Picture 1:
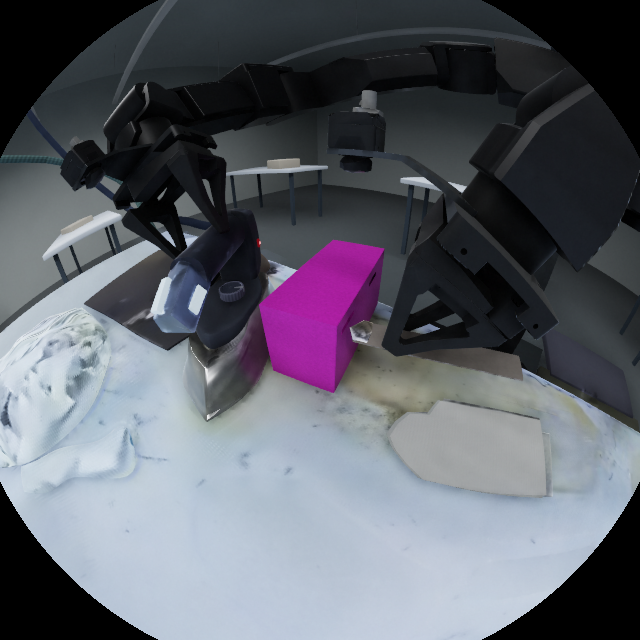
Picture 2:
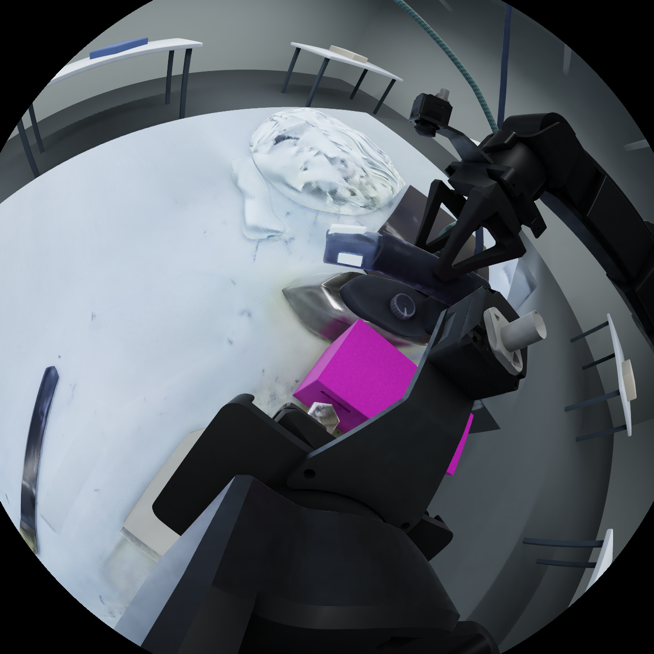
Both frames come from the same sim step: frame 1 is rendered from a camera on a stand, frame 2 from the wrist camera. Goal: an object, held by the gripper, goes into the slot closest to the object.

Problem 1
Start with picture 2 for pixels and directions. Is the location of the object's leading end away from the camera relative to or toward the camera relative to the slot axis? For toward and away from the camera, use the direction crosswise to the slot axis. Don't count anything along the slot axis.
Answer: away
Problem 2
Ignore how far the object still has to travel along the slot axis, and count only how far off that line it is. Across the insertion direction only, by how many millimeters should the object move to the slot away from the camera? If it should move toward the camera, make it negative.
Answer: -6 mm
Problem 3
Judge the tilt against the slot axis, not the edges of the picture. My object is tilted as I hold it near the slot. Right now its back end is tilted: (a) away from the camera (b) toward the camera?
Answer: b
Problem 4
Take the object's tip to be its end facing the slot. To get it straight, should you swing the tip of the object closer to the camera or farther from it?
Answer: closer
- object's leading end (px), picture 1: (349, 328)
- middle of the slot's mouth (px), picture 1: (347, 321)
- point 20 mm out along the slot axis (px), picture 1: (373, 328)
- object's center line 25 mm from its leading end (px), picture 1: (381, 335)
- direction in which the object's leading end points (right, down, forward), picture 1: [-0.90, -0.21, 0.38]
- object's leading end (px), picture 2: (331, 404)
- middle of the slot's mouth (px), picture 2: (336, 401)
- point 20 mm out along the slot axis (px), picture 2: (321, 424)
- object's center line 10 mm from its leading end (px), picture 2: (324, 415)
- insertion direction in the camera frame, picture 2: [0.52, -0.68, 0.52]
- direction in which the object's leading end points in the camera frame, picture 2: [0.50, -0.65, 0.57]
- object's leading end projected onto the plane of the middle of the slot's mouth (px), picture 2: (332, 402)
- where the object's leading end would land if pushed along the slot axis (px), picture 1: (347, 327)
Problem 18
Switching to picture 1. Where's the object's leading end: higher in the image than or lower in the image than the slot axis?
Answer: lower
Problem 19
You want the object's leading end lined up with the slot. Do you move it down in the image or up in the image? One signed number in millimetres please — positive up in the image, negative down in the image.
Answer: 5
